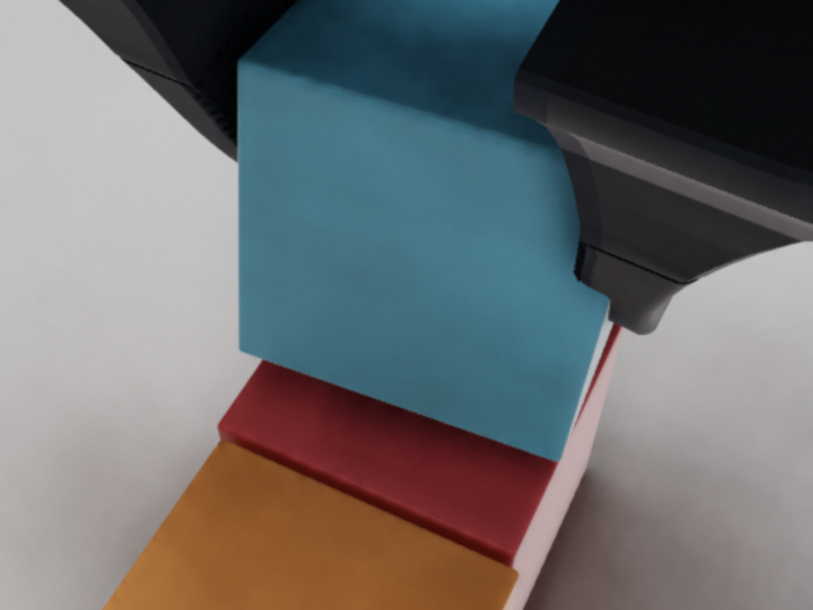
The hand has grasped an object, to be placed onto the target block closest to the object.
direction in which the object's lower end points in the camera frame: [-0.04, 0.72, 0.69]
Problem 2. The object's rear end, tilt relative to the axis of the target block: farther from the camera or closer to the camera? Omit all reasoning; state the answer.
farther
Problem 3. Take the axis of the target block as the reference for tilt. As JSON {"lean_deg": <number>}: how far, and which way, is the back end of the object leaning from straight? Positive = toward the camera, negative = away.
{"lean_deg": -9}
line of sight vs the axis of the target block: 36°
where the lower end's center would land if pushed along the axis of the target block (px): (446, 330)
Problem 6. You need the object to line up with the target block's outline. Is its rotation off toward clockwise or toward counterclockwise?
It's off toward counterclockwise.
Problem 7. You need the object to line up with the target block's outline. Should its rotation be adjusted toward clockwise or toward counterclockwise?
It should be adjusted toward clockwise.
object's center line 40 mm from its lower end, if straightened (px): (465, 50)
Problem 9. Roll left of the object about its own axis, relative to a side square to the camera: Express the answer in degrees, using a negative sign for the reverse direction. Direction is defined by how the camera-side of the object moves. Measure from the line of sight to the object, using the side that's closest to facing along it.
+12
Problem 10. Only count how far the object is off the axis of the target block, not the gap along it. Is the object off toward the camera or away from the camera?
away from the camera
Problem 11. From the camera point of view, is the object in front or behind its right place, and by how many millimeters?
Behind, 5.9 mm
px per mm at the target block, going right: 7.8
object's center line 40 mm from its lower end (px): (497, 18)
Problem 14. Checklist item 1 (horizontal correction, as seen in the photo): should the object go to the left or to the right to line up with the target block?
Left
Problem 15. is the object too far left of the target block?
no
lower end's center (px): (448, 302)
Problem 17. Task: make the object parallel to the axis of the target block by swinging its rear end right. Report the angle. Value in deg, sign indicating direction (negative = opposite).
-5
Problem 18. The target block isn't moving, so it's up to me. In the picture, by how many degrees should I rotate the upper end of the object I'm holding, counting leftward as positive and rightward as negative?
5°
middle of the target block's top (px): (427, 365)
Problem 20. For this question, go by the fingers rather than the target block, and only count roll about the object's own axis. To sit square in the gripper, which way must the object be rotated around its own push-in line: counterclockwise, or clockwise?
It must be rotated clockwise, by 9 degrees.
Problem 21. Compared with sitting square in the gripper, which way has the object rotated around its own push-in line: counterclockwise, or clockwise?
It has rotated counterclockwise, by 9 degrees.
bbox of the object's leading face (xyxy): [236, 175, 638, 466]
